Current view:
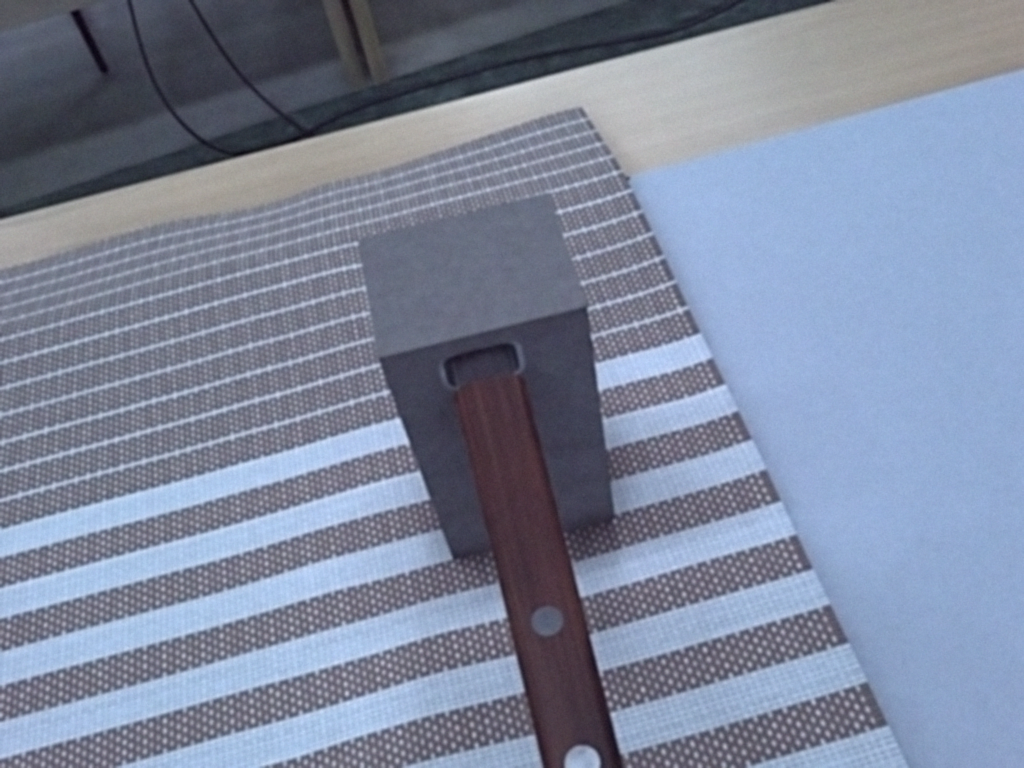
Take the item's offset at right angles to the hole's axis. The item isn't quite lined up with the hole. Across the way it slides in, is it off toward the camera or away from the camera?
toward
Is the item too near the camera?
Yes
